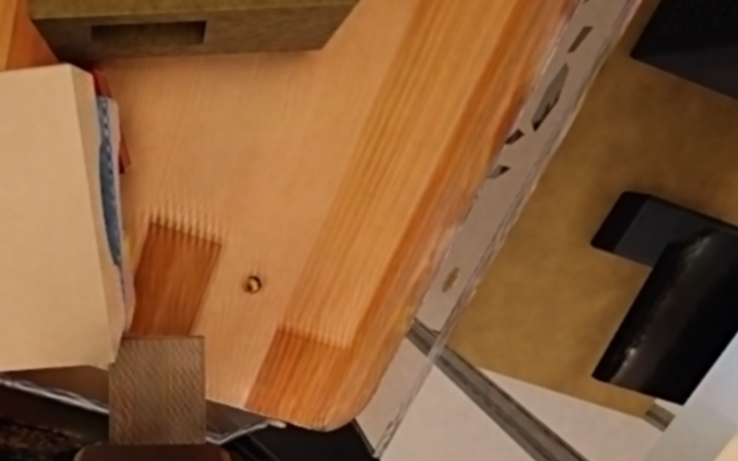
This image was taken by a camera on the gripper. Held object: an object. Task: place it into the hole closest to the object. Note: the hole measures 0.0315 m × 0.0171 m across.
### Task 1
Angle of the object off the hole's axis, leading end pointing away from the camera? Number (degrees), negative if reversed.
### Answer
9.3
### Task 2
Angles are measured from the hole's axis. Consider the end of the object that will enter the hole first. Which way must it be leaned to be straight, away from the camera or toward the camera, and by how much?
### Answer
Toward the camera, 9.3°
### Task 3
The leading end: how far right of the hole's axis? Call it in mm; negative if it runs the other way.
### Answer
-0.1
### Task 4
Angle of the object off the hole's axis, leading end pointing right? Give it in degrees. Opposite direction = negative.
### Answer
1.2
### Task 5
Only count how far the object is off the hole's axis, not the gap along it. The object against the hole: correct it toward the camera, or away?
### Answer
toward the camera
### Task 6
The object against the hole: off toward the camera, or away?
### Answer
away
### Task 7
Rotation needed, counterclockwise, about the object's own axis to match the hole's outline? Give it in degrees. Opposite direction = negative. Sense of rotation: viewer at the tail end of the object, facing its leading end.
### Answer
1.6
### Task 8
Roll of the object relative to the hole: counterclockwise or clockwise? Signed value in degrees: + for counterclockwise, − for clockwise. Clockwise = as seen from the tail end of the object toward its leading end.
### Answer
-1.6
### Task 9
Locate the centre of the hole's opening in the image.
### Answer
(146,35)
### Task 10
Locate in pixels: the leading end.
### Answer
(156,336)
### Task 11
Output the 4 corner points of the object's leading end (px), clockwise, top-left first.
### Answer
(107,337), (112,336), (201,335), (204,336)
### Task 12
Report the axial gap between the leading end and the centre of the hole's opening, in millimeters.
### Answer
83.1
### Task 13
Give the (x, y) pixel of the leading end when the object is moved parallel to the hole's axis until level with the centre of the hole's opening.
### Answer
(145,44)
